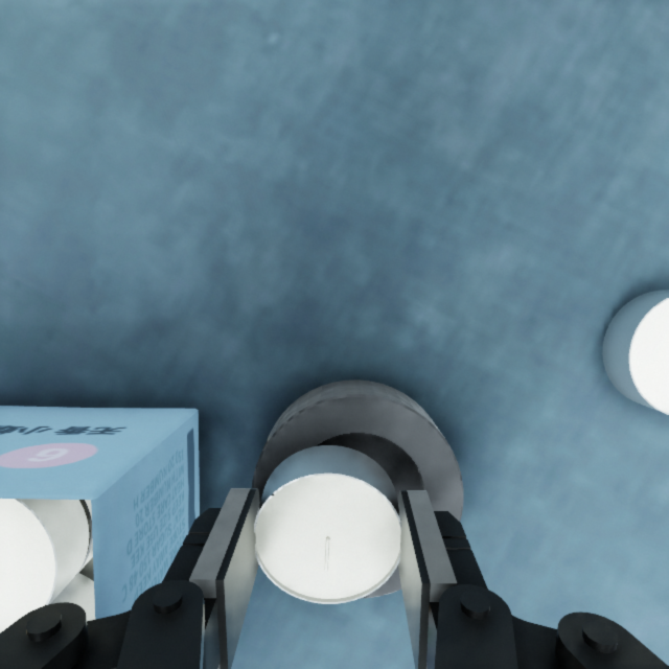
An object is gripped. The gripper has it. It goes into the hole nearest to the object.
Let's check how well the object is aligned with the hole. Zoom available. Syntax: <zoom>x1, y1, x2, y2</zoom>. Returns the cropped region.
<zoom>140, 330, 450, 640</zoom>
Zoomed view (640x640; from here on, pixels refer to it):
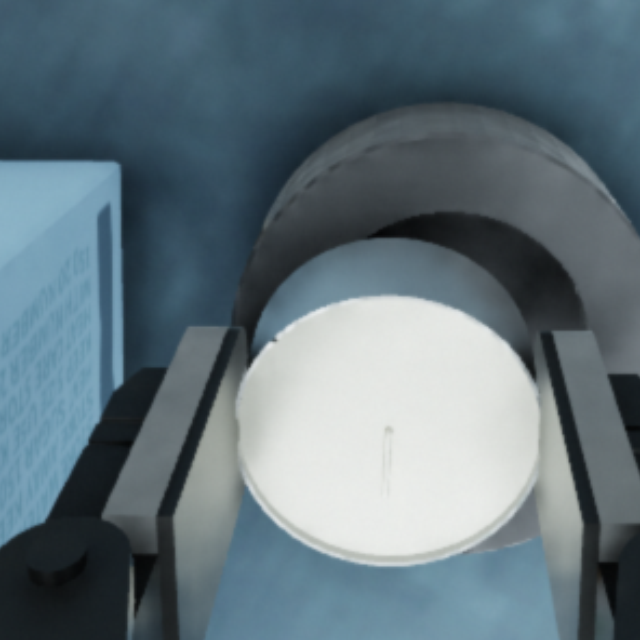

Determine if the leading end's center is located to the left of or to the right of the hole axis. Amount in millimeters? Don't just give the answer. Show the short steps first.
Leading end at [392, 363], hole at [449, 349]
Gap along the axis ≈ 5.1 mm
Pushed straight in, it lands at [392, 347]
Its miss has a component of 56.7 px left
Scale that way ≈ 7.11 px/mm
Offset = 56.7 / 7.11 = 8.0 mm
Answer: 8.0 mm left

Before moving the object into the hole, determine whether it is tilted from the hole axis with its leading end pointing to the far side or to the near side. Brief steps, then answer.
If it were straight, the object would be seen about 25° from end-on
It's seen about 34° from end-on
Its back end leans 34 - 25 = 9° to the far side, so its leading end points to the near side
Answer: near side

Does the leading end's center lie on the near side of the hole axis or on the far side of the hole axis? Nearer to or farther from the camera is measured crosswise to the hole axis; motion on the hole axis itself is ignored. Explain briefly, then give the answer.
Leading end at [392, 363], hole at [449, 349]
Gap along the axis ≈ 5.1 mm
Pushed straight in, it lands at [392, 347]
Its miss has a component of 4.2 px to the near side
Scale that way ≈ 6.84 px/mm
Offset = 4.2 / 6.84 = 0.6 mm
Answer: near side

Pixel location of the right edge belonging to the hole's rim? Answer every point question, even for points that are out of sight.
[591, 345]

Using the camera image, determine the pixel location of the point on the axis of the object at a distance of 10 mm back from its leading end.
[390, 410]

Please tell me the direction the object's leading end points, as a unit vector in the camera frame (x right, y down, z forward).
[0.02, -0.25, 0.97]

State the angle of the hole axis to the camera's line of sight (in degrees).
24

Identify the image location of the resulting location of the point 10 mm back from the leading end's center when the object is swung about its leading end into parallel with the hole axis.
[390, 399]

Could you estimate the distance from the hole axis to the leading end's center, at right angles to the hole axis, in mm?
8.0
